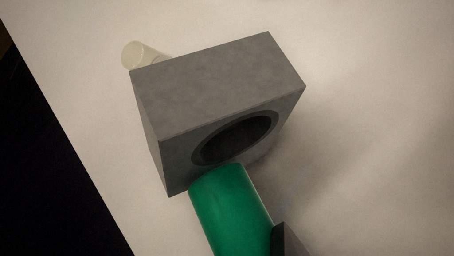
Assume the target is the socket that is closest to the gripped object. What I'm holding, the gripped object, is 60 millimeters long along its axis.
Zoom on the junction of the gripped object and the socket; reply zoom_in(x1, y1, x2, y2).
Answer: zoom_in(140, 36, 360, 256)
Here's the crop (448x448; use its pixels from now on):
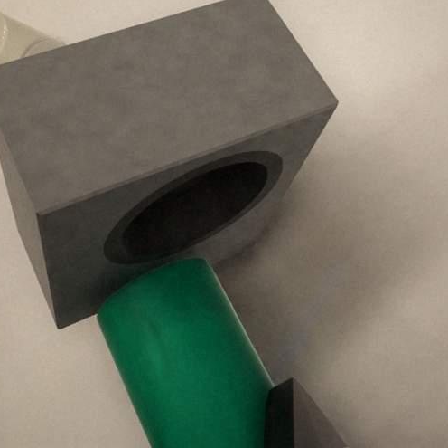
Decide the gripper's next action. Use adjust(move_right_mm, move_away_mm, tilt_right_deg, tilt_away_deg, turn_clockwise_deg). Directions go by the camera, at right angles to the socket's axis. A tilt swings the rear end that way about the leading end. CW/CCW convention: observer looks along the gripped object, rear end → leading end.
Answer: adjust(16.8, -21.1, 0, 1, 0)
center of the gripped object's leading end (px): [153, 289]
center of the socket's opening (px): [195, 212]
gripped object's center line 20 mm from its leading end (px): [189, 364]
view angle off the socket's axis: 71°
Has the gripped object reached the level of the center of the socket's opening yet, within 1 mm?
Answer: no
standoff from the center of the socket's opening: 0.0055 m
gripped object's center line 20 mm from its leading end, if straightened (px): [189, 364]
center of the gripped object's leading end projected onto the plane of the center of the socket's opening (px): [143, 269]
